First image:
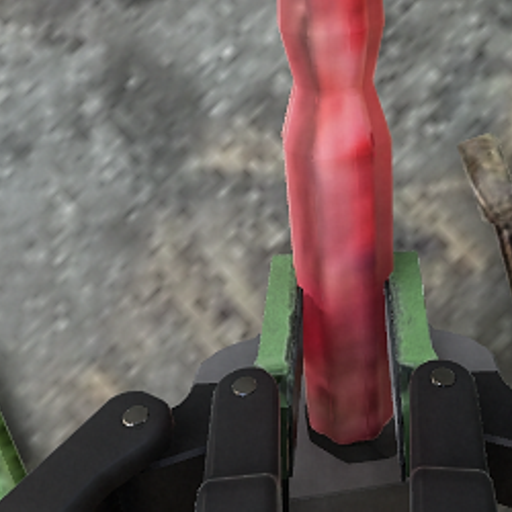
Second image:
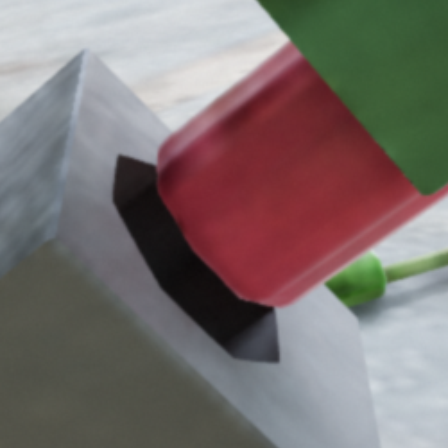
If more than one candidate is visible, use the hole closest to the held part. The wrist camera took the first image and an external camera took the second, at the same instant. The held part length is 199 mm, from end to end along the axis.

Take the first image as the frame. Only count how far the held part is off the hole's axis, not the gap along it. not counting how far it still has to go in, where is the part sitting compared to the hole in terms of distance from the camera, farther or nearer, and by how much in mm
nearer, 0.9 mm

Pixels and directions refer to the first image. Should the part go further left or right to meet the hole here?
right

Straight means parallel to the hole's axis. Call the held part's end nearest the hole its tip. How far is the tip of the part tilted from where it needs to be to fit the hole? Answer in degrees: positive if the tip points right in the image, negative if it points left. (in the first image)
+4°
